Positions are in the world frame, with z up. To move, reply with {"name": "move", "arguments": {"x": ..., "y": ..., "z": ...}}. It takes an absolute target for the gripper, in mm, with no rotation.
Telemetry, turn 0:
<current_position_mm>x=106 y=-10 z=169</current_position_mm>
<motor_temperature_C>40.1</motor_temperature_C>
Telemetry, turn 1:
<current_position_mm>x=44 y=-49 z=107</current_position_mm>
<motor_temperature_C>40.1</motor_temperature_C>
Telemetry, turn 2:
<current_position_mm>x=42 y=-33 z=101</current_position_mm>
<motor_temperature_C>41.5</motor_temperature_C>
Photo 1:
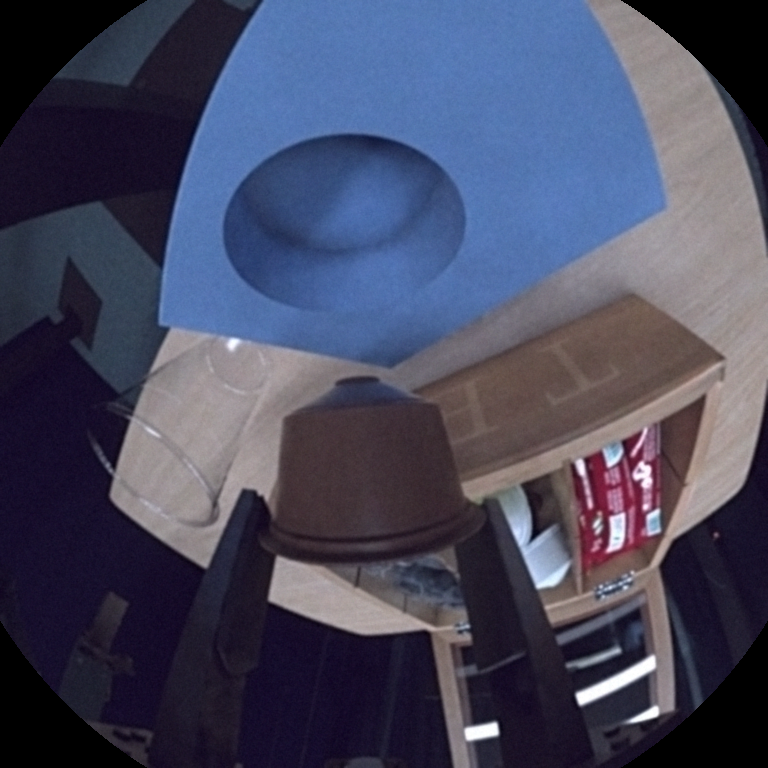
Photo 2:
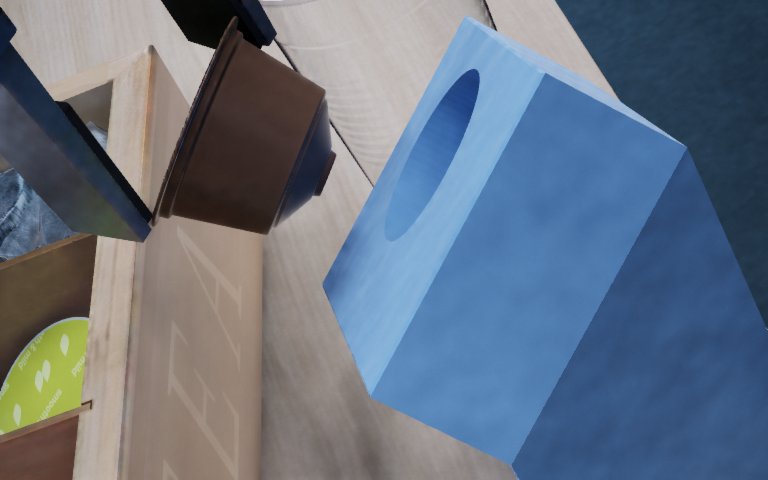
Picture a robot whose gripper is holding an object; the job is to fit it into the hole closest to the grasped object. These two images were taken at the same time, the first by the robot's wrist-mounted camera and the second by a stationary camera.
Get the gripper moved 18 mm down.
{"name": "move", "arguments": {"x": 42, "y": -33, "z": 83}}
